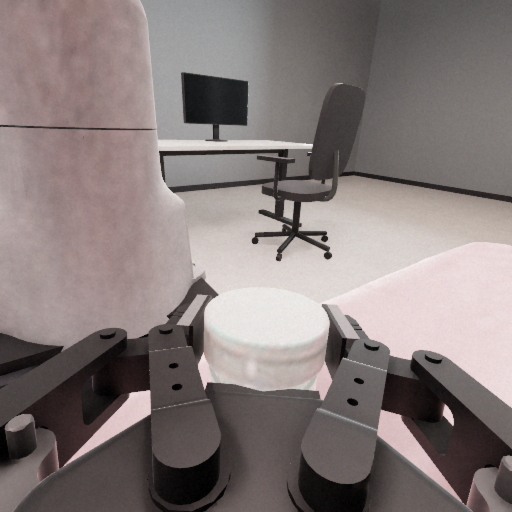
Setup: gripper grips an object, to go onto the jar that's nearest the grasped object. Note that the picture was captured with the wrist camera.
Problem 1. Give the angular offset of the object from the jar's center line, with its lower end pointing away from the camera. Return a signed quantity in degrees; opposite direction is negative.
-7

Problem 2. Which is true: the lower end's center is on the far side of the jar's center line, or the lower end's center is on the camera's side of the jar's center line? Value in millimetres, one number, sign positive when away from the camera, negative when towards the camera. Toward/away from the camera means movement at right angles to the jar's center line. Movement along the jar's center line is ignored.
1

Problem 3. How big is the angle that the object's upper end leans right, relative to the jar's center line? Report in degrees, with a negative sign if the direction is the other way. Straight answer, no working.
1
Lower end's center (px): (264, 348)
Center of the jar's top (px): (263, 358)
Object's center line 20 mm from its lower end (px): (266, 309)
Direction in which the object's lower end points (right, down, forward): [-0.06, 0.96, 0.28]
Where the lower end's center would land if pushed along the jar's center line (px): (263, 357)
